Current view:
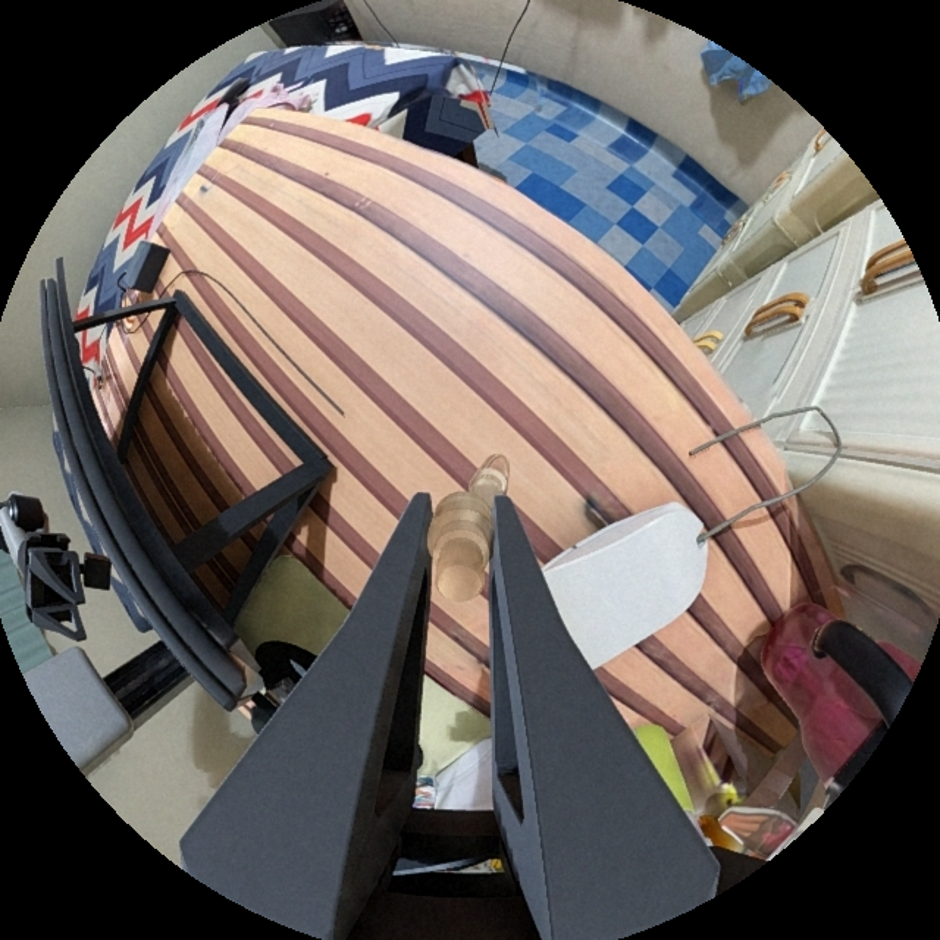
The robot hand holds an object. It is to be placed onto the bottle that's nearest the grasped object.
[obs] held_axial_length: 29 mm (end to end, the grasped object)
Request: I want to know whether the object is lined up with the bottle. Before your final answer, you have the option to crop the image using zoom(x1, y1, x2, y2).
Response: zoom(380, 440, 590, 650)
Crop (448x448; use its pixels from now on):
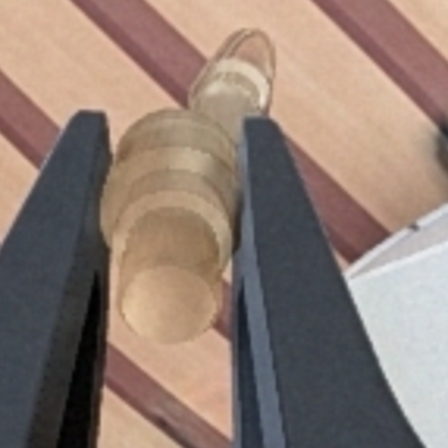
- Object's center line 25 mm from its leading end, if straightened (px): [124, 258]
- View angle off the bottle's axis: 13.5°

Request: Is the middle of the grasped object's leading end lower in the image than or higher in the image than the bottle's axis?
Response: Higher
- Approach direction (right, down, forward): [0.14, -0.14, 0.98]
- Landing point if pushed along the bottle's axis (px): [210, 107]
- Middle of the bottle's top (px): [224, 114]
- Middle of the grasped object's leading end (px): [176, 168]
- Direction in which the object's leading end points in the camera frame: [0.00, -0.21, 0.98]

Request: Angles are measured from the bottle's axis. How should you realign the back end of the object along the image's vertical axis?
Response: Tilt it up

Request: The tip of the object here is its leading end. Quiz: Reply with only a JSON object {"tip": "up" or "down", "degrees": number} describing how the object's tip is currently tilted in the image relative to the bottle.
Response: {"tip": "up", "degrees": 4.0}

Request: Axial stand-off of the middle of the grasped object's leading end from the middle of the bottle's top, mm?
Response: Can't tell exactly from nearly end-on: probably 29 to 41 mm. A side view would settle it.
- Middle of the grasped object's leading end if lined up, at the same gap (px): [195, 178]
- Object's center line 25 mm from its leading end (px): [169, 280]

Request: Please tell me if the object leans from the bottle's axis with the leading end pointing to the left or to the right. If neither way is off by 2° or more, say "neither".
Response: Left

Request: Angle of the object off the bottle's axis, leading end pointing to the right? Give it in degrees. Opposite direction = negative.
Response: -8.0
